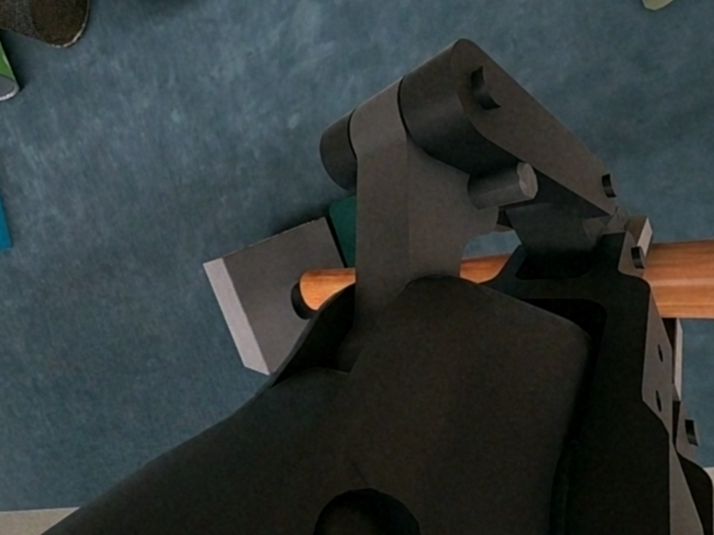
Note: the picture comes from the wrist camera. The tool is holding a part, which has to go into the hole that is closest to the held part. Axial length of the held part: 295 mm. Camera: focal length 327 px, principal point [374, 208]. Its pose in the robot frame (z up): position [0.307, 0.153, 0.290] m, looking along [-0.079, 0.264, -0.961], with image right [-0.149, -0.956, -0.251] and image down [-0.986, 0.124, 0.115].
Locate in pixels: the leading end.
[312, 289]
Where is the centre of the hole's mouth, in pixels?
[304, 300]
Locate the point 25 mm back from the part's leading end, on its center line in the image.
[332, 288]
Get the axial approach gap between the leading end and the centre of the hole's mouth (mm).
19.1
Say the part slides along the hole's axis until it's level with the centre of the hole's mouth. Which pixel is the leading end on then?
[299, 290]
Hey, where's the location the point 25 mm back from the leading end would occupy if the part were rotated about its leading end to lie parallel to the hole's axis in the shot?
[331, 288]
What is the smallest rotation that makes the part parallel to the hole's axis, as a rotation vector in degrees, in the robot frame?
[-1, 0, 1]
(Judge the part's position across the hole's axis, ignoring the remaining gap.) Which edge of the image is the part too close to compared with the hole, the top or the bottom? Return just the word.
top
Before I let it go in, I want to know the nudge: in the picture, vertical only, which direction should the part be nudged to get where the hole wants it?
Down
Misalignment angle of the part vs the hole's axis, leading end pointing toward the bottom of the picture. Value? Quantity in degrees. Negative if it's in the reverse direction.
0
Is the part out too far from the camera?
No
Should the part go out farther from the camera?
Yes
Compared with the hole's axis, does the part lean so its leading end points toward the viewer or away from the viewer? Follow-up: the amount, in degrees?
1° toward
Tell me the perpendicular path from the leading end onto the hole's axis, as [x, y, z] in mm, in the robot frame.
[-8.5, -2.1, -0.8]
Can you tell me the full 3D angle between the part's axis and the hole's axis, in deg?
1
